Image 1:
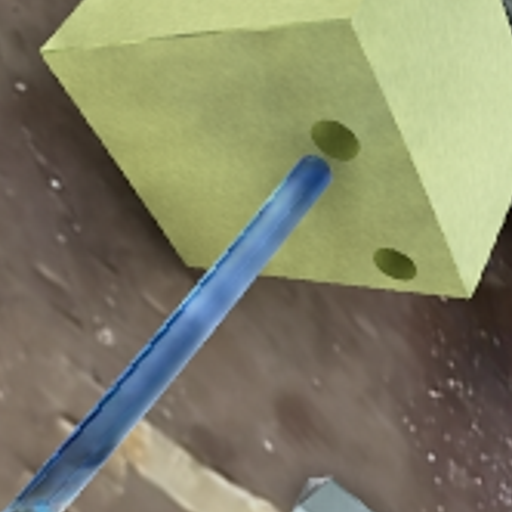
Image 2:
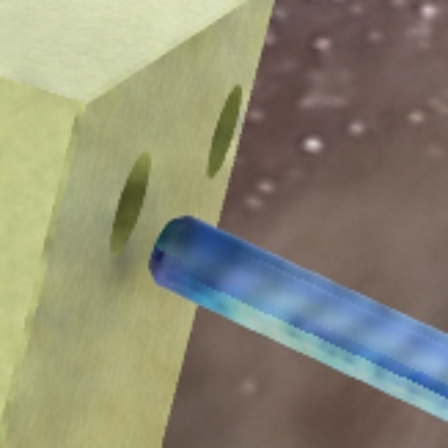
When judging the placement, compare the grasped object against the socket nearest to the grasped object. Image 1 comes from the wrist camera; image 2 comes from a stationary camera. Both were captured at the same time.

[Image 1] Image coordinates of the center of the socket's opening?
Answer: [335, 140]
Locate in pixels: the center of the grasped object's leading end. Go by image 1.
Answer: [319, 165]
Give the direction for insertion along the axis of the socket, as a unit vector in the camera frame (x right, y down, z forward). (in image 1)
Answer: [0.54, -0.75, 0.38]
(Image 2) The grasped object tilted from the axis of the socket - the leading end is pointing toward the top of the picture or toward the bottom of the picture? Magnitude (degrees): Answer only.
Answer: 7° up
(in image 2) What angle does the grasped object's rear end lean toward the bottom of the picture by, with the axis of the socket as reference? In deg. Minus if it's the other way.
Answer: +7
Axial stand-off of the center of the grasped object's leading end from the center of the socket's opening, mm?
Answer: 3.2 mm
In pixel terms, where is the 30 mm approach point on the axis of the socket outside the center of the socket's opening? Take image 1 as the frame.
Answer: [272, 248]
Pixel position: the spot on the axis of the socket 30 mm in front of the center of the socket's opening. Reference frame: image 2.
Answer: [414, 292]
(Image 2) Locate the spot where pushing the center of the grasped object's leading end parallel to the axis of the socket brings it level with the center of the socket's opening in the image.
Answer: [132, 235]
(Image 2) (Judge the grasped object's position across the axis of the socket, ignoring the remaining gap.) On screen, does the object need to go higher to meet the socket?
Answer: Yes
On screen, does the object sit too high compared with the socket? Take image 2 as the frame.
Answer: No
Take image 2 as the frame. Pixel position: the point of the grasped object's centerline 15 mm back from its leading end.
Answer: [293, 305]
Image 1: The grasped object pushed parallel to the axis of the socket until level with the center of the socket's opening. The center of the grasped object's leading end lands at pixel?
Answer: [325, 155]
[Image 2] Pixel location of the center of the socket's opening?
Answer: [130, 204]
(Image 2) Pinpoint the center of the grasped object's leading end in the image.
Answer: [161, 244]
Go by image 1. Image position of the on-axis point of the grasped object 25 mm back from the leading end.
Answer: [252, 248]
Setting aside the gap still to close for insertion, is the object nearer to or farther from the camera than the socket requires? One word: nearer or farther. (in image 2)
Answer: farther
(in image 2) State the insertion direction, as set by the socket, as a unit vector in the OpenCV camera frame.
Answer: [-0.93, -0.28, 0.25]
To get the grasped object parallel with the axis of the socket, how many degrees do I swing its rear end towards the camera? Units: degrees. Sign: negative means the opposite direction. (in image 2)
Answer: -1
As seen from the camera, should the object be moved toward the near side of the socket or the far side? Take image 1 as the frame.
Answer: near
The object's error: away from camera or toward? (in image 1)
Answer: Away from the camera.
